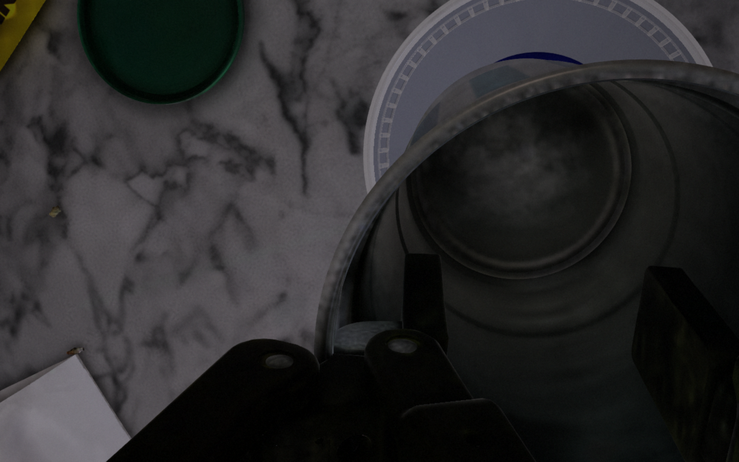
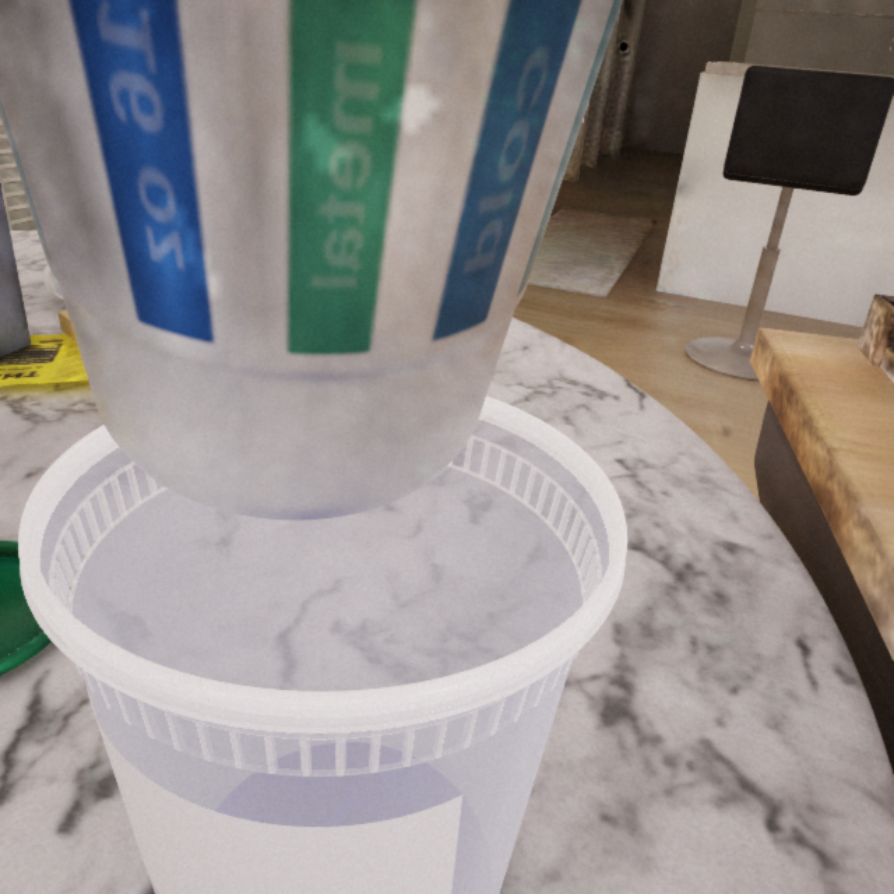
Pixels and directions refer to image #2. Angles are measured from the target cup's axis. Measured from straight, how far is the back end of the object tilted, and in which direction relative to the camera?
14°, toward the camera
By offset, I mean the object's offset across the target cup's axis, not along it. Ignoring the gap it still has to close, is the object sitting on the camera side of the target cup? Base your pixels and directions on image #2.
Yes
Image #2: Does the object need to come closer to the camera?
No.
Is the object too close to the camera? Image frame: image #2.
Yes.
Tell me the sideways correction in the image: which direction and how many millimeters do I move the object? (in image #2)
Right, 8.0 mm
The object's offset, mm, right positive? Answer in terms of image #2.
-8.0 mm
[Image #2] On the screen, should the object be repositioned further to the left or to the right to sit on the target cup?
It should be repositioned further to the right.
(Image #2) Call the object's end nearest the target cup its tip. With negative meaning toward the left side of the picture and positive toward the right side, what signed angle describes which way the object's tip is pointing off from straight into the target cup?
-2°
